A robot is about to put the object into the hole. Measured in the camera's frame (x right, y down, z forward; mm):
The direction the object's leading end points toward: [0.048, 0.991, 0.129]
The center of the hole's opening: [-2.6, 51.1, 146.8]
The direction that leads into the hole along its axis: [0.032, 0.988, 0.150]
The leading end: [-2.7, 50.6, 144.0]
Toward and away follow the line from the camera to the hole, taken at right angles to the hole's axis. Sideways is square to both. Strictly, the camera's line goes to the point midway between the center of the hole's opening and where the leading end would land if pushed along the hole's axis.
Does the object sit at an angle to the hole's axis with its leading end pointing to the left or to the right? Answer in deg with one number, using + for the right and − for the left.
+1
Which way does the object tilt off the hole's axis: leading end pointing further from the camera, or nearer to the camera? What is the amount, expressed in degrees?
1 degree nearer
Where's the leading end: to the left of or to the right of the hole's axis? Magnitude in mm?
0.2 mm left
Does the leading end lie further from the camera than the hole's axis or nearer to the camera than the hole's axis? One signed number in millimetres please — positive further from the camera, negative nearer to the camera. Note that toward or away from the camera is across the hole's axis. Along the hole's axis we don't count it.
-2.6
